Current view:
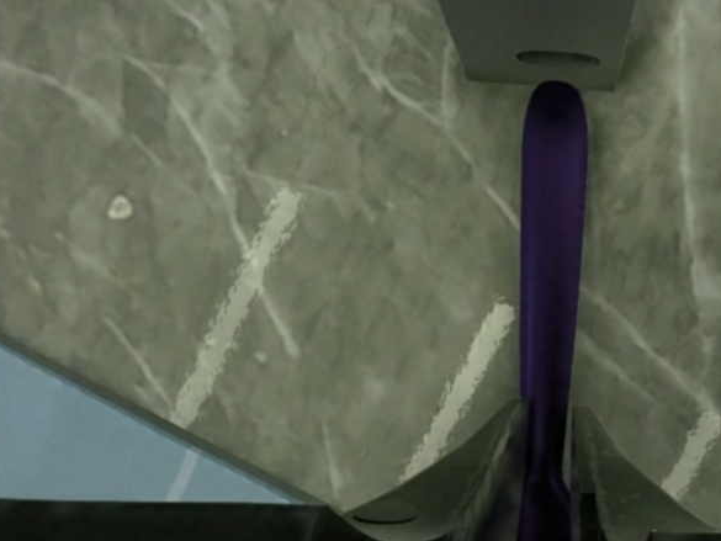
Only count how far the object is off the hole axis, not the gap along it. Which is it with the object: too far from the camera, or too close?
Too close to the camera, 4.5 mm.
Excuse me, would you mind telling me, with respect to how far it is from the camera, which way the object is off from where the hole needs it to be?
Too near the camera
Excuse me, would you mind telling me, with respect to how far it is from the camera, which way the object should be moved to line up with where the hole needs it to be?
Farther from the camera
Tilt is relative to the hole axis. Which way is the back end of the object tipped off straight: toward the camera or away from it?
The back end is tipped toward the camera.
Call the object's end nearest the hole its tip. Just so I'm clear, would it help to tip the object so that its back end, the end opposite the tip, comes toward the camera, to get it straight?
No
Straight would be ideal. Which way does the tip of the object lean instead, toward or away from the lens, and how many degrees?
Away from the lens, 8°
